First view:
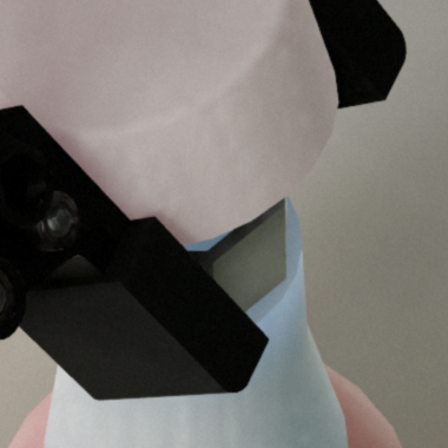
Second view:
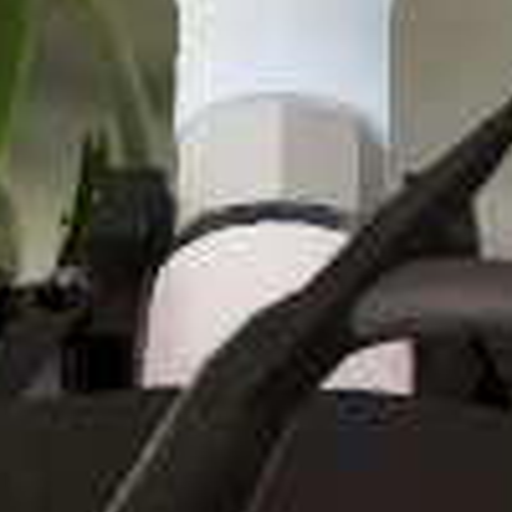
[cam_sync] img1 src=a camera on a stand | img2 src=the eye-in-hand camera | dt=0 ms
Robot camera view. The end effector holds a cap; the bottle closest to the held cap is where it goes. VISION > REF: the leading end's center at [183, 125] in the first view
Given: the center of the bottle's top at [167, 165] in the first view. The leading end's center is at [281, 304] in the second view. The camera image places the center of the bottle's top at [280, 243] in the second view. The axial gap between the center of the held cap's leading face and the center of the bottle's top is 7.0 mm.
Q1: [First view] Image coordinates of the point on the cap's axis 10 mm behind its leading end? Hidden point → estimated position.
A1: [152, 53]
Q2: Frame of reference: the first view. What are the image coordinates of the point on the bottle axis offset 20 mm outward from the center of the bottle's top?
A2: [155, 33]
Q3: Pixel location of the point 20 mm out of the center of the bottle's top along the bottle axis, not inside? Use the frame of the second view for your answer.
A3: [276, 404]
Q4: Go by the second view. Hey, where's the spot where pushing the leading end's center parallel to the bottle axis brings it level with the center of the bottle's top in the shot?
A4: [282, 250]
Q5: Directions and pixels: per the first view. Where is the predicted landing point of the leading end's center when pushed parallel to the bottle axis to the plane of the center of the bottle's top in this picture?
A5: [187, 169]
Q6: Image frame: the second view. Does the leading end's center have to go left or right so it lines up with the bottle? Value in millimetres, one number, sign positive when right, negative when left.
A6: -0.3
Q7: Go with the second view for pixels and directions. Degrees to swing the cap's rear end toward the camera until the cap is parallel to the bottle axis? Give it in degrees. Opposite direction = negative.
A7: -15
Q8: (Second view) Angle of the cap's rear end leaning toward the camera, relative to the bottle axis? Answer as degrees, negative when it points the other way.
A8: 15
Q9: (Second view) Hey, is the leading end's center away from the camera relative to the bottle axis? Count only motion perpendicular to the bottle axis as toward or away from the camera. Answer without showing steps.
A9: Yes
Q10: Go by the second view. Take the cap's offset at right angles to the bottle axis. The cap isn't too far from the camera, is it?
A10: Yes, it is.
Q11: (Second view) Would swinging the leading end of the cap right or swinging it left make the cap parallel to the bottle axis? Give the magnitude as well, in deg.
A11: 1 degree left
